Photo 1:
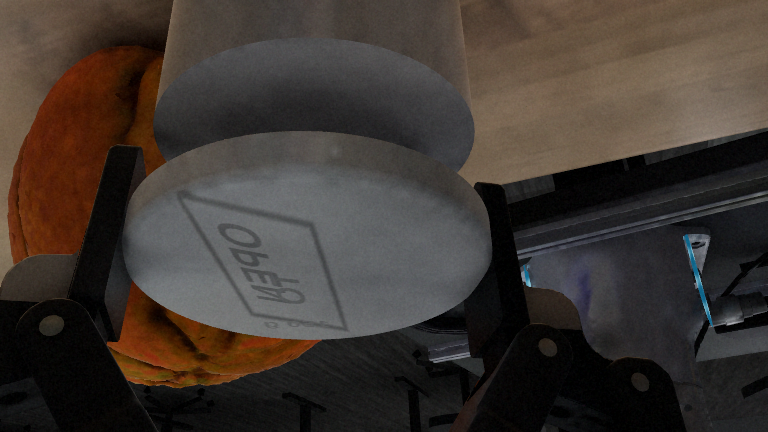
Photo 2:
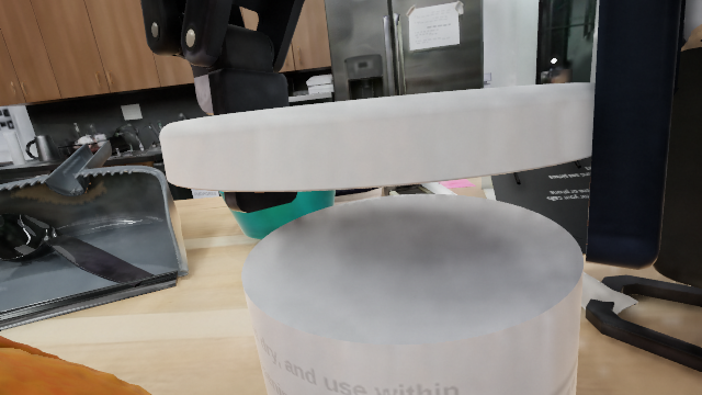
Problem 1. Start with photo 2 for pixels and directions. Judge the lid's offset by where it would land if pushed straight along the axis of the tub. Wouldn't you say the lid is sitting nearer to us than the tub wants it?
Yes
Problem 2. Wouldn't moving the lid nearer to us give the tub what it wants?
No
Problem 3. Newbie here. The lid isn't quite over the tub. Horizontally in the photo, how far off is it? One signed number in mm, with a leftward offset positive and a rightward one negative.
+3.2 mm
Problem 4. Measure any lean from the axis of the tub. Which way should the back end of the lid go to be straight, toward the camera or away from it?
Toward the camera, by 3°.
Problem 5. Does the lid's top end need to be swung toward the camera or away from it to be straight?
The top end needs to be swung toward the camera.
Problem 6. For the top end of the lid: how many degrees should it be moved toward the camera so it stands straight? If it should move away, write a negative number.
+3°
